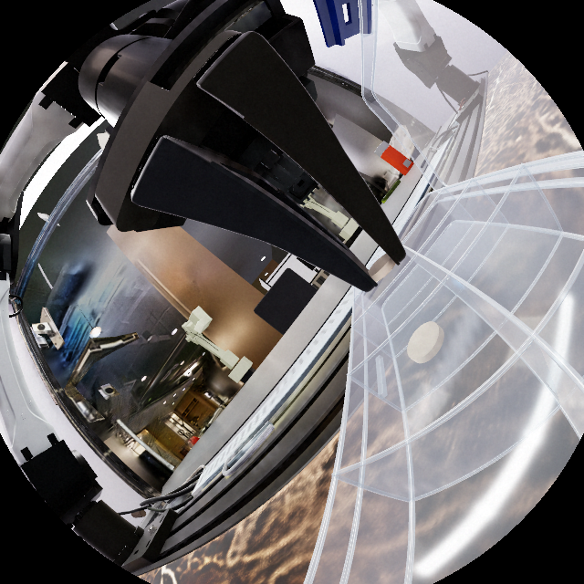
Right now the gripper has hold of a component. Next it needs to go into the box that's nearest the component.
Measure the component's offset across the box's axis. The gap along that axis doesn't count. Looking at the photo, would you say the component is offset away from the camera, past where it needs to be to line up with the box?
No
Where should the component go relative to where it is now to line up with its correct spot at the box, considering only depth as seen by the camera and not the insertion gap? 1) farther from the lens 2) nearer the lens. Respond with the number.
1
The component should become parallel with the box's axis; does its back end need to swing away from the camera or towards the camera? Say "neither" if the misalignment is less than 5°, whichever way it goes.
neither
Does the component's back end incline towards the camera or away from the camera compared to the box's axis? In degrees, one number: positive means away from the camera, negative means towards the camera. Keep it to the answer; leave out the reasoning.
-2
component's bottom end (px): [386, 272]
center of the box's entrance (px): [379, 281]
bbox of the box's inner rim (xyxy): [352, 245, 415, 325]
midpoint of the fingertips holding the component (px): [384, 270]
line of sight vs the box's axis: 76°
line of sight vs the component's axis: 74°
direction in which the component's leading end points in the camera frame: [0.73, 0.68, 0.03]
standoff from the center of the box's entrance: 1.2 mm
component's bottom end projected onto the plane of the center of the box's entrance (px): [388, 274]
